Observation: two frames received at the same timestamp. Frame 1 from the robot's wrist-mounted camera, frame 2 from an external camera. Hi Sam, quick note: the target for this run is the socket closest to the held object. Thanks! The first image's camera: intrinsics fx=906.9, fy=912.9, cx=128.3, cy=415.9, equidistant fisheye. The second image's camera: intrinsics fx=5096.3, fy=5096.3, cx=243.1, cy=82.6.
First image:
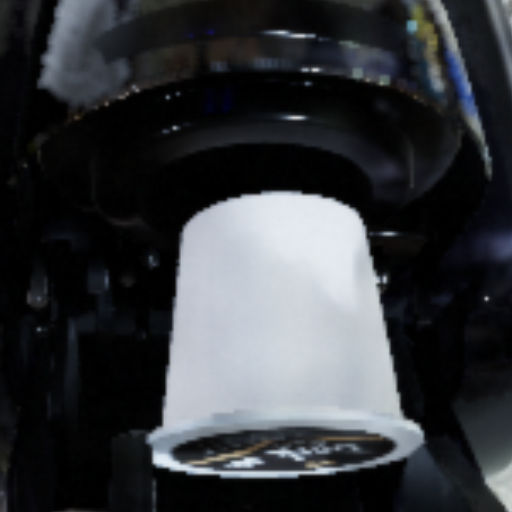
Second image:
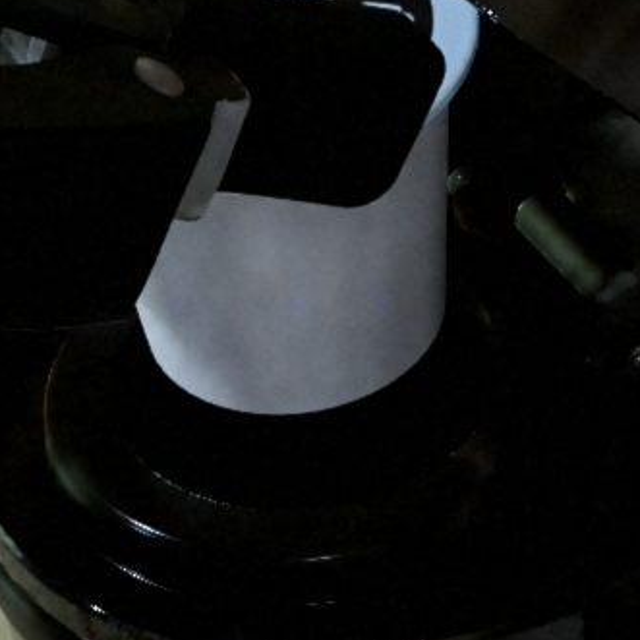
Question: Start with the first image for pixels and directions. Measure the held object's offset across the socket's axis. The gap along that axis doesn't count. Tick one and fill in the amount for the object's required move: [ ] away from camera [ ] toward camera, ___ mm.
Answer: Toward camera, 2.0 mm
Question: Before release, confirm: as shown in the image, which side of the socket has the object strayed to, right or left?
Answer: Right
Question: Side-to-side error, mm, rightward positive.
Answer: 3.4 mm
